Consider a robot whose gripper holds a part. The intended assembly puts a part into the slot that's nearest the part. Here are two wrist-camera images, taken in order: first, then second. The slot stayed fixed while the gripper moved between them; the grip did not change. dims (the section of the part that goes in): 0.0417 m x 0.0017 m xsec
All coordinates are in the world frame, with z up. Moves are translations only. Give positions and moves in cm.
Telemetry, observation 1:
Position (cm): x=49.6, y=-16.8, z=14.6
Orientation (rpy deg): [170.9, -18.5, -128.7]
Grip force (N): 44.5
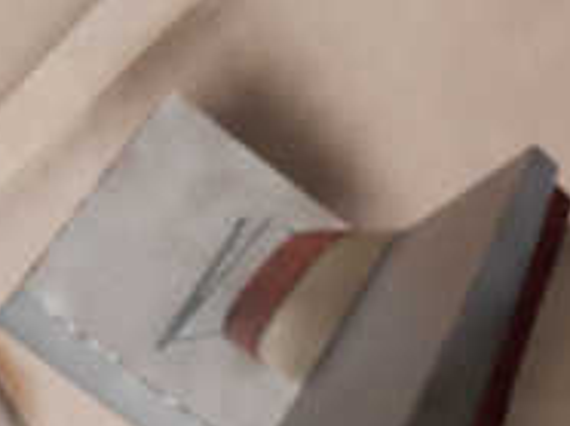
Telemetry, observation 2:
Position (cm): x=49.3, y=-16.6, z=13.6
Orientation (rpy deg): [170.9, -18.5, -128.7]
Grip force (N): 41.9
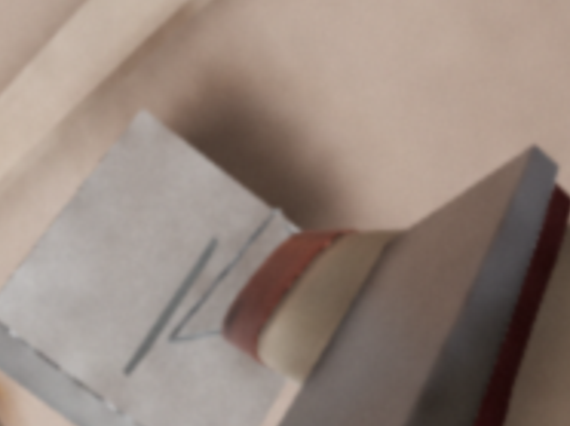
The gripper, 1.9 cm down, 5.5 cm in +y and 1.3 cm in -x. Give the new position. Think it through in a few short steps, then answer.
Now at x=49.3, y=-16.6, z=13.6
Move by x=-1.3, y=5.5, z=-1.9
x: 49.3 - 1.3 = 48.0
y: -16.6 + 5.5 = -11.1
z: 13.6 - 1.9 = 11.7
Final answer: x=48.0, y=-11.1, z=11.7

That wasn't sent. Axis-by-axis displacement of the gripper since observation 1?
x=-0.3, y=0.2, z=-1.0
